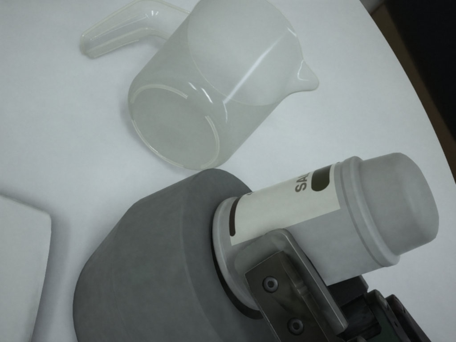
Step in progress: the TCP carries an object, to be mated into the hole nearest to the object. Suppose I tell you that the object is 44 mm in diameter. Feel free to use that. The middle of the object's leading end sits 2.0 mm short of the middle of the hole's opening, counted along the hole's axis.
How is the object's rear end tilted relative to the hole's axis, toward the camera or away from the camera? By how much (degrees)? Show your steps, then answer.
If it were straight, the object would be seen about 61° from end-on
It's seen about 61° from end-on
Its rear end leans 61 - 61 = 0°
Answer: 0 deg

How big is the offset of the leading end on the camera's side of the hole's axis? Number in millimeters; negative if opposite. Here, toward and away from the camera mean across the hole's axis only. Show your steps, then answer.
Leading end at (244, 253), hole at (245, 260)
Gap along the axis ≈ 2.0 mm
Pushed straight in, it lands at (240, 254)
Its miss has a component of 2.9 px toward the camera
Scale that way ≈ 1.25 px/mm
Offset = 2.9 / 1.25 = 2.3 mm
Answer: 2.3

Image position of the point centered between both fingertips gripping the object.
(274, 230)

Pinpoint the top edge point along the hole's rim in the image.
(227, 205)

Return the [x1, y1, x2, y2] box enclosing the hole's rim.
[210, 205, 275, 319]

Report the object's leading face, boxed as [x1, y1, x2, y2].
[210, 199, 274, 310]

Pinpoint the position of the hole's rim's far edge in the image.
(269, 252)

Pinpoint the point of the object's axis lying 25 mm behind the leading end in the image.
(302, 234)

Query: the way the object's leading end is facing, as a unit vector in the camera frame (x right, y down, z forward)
[-0.82, 0.35, 0.46]

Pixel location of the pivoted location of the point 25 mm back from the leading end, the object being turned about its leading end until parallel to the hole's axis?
(302, 233)
